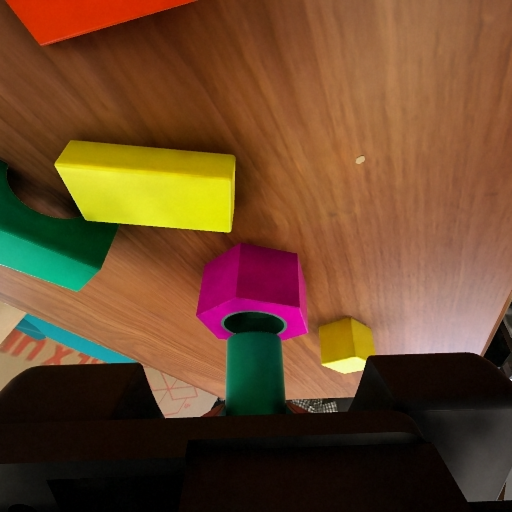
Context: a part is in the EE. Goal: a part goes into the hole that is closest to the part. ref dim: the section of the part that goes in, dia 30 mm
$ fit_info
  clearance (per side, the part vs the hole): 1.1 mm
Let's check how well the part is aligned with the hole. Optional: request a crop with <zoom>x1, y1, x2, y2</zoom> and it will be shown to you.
<zoom>170, 290, 310, 430</zoom>
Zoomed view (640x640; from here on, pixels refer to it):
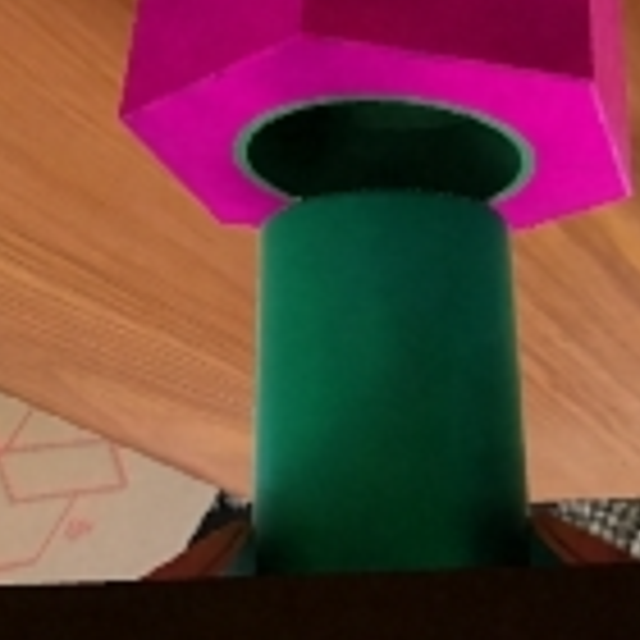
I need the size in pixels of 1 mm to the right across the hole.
8.6
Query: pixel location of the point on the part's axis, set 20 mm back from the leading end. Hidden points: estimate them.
(388, 403)
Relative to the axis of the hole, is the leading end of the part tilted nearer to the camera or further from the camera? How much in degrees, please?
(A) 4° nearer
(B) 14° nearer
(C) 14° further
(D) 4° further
A
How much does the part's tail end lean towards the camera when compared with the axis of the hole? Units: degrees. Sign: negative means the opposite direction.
-4
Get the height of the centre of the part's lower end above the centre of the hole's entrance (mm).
4.2
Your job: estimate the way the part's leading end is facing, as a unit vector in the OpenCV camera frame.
[-0.02, -0.85, 0.52]
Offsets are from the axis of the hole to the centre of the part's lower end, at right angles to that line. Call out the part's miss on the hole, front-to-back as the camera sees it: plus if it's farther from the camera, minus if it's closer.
+9.1 mm
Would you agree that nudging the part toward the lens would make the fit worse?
No
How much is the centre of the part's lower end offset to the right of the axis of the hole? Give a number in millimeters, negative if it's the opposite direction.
0.5
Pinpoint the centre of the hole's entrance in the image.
(384, 161)
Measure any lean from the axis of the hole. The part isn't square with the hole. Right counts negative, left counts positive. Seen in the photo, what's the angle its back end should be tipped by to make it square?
4°
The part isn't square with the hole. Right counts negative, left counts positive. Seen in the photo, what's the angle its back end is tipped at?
-4°
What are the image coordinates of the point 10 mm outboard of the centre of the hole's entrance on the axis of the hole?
(379, 246)
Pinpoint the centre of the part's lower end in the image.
(385, 225)
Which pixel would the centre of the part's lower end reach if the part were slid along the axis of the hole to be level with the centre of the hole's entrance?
(386, 192)
